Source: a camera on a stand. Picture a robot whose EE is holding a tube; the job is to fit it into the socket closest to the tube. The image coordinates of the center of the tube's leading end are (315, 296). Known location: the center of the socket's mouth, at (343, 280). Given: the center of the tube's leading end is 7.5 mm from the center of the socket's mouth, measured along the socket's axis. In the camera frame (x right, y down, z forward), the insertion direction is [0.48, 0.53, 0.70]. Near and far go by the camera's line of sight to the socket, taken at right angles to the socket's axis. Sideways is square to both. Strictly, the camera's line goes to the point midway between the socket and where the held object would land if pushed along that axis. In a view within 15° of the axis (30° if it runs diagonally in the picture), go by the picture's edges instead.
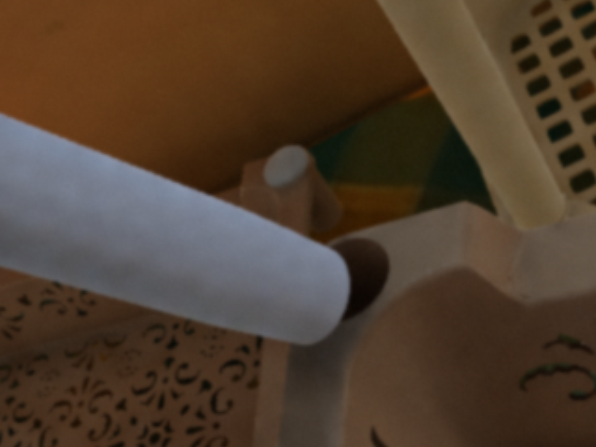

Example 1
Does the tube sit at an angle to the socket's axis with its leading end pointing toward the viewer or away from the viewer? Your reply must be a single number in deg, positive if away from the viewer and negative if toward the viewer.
1
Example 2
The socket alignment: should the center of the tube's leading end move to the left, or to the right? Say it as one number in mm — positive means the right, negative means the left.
5.0
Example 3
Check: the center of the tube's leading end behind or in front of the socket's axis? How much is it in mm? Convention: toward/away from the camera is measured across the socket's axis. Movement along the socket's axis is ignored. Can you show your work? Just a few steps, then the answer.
Leading end at (315, 296), socket at (343, 280)
Gap along the axis ≈ 7.5 mm
Pushed straight in, it lands at (338, 322)
Its miss has a component of 28.2 px toward the viewer
Scale that way ≈ 4.49 px/mm
Offset = 28.2 / 4.49 = 6.3 mm
So: 6.3 mm in front
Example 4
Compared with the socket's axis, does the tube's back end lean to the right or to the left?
Left
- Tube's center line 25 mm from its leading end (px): (183, 252)
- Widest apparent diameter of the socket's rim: 102 px
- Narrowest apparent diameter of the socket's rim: 71 px
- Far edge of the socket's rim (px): (320, 254)
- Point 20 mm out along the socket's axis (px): (281, 206)
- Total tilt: 22°
